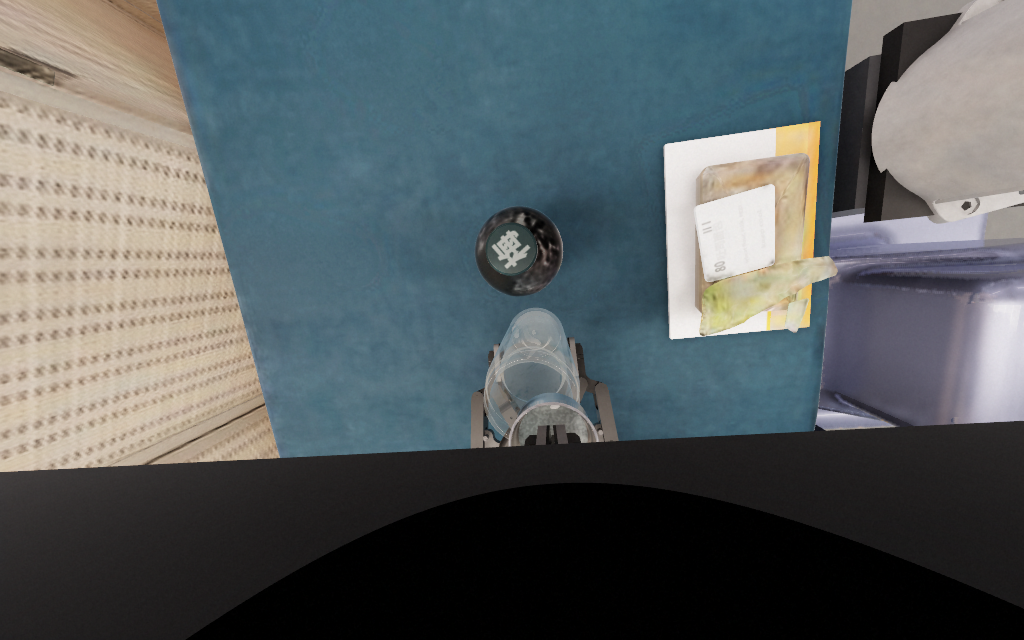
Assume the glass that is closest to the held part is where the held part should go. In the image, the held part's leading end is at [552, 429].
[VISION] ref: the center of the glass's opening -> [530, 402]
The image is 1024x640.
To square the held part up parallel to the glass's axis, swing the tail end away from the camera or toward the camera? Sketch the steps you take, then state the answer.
If it were straight, the held part would be seen about 31° from end-on
It's seen about 25° from end-on
Its tail end leans 31 - 25 = 6° toward the camera, so its leading end points away from the camera
Final answer: away

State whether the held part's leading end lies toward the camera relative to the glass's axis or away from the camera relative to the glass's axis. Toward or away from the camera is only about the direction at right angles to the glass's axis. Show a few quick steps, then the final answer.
Leading end at [552, 429], glass at [530, 402]
Gap along the axis ≈ 3.0 mm
Pushed straight in, it lands at [552, 426]
Its miss has a component of 22.8 px away from the camera
Scale that way ≈ 1.44 px/mm
Offset = 22.8 / 1.44 = 15.8 mm
Final answer: away

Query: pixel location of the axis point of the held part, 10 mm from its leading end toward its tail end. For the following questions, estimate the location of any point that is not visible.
[552, 436]

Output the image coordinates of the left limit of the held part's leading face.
[515, 427]

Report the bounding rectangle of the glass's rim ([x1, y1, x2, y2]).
[489, 362, 573, 440]

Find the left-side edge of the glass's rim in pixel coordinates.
[488, 401]

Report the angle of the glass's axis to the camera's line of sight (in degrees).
27°

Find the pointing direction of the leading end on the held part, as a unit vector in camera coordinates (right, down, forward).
[0.11, -0.09, 0.99]
